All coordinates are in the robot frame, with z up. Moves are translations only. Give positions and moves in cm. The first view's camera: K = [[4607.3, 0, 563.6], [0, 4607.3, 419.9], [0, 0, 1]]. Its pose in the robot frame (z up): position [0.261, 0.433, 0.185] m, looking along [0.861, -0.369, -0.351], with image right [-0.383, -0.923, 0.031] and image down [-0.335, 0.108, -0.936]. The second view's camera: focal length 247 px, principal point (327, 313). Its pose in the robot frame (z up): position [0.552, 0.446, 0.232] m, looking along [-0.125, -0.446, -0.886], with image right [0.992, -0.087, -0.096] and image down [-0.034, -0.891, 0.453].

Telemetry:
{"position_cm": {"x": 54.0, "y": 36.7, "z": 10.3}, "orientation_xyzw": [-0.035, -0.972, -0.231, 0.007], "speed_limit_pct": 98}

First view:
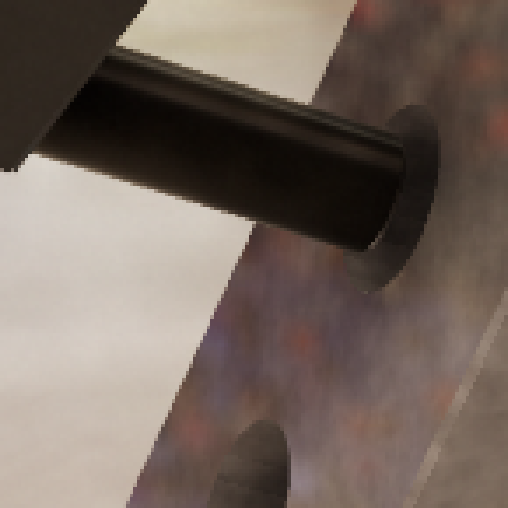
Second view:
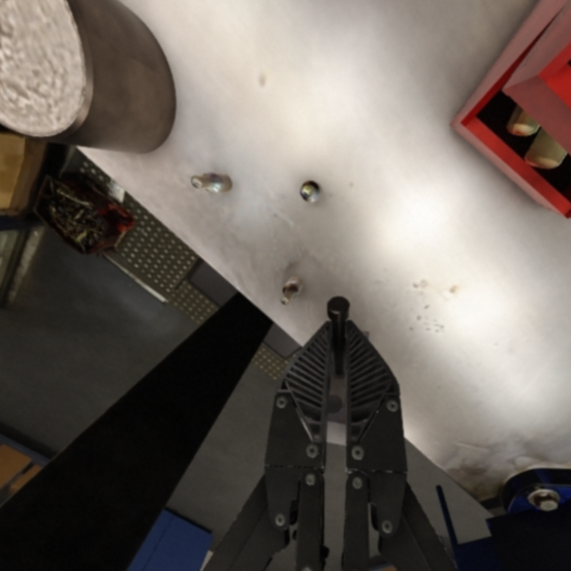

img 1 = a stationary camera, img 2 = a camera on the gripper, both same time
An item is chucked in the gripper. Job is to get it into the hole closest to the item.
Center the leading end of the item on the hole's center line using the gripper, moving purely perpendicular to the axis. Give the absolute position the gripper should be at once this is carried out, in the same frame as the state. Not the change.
{"x": 54.0, "y": 36.7, "z": 10.3}
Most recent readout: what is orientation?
[-0.035, -0.972, -0.231, 0.007]
